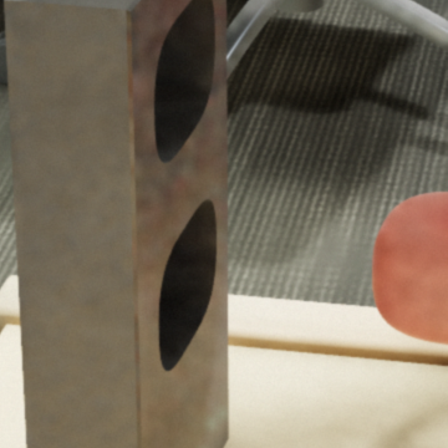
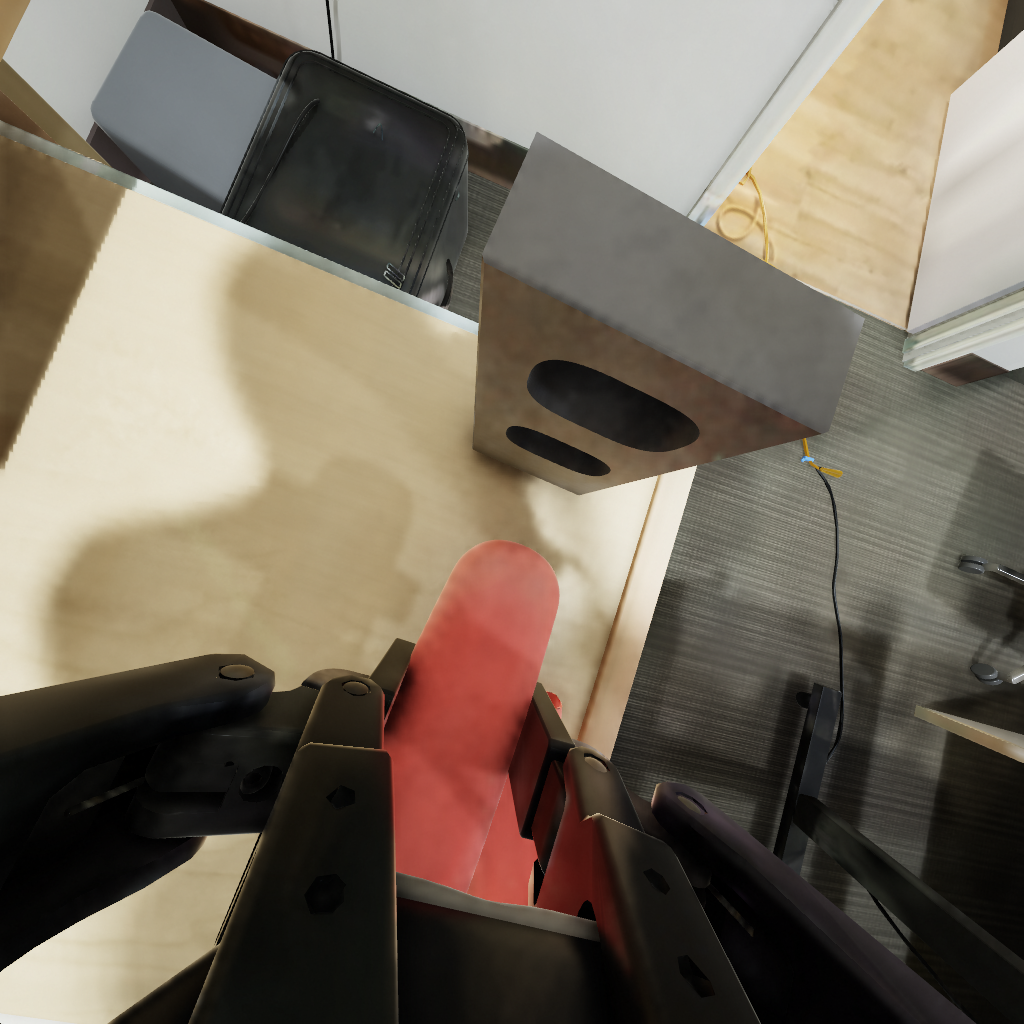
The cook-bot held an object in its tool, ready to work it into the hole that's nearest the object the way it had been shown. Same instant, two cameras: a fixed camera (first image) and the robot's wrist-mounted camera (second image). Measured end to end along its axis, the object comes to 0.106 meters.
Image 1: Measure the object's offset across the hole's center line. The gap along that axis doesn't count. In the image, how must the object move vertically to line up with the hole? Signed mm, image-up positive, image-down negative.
-8.5 mm
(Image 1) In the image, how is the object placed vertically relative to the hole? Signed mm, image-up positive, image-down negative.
+8.5 mm
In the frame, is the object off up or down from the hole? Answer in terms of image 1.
up
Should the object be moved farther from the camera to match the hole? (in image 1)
Yes
